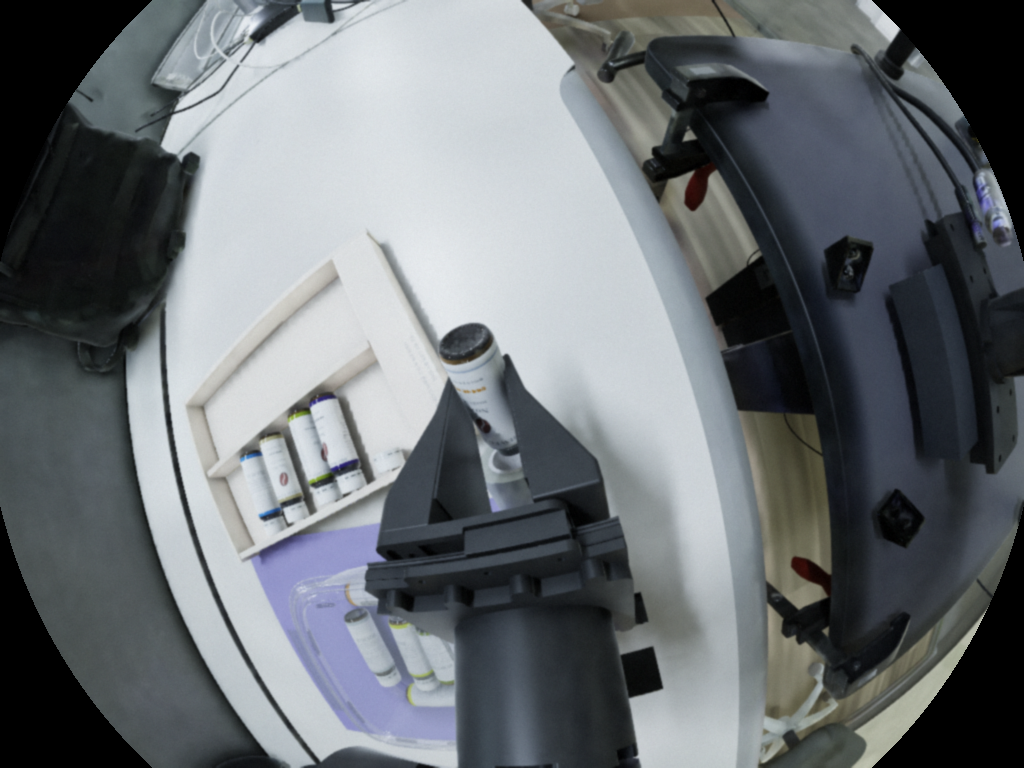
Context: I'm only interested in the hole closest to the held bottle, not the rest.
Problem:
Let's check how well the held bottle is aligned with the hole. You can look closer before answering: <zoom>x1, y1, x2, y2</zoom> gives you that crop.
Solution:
<zoom>400, 260, 680, 540</zoom>
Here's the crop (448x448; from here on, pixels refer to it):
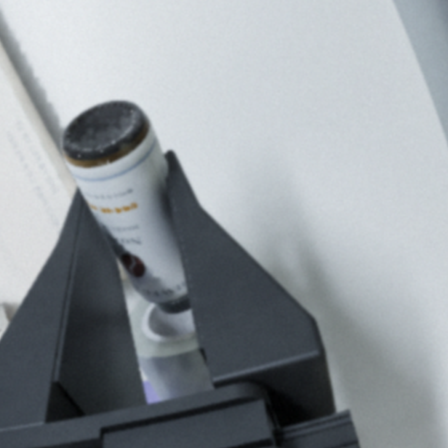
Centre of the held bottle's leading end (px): [177, 291]
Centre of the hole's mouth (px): [186, 307]
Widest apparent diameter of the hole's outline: 86 px
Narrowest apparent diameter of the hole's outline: 46 px
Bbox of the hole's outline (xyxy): [147, 280, 227, 336]
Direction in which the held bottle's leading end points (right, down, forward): [0.27, 0.69, 0.67]
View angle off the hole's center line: 58°
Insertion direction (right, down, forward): [0.39, 0.84, 0.38]
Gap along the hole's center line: 10.1 mm
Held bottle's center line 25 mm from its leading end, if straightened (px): [145, 229]
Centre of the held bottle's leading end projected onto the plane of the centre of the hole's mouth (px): [189, 314]
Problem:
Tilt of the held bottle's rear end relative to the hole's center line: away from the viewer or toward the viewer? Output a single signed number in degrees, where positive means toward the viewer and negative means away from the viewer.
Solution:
20
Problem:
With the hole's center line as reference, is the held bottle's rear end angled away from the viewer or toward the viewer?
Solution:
Toward
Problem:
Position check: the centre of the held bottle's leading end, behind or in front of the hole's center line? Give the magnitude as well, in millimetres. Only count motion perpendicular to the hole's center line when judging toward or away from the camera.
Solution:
4.7 mm in front
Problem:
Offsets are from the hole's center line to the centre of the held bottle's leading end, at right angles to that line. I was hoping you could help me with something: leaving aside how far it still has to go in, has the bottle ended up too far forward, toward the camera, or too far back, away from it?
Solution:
forward
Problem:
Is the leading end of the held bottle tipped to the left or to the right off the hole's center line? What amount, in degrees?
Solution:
1° left
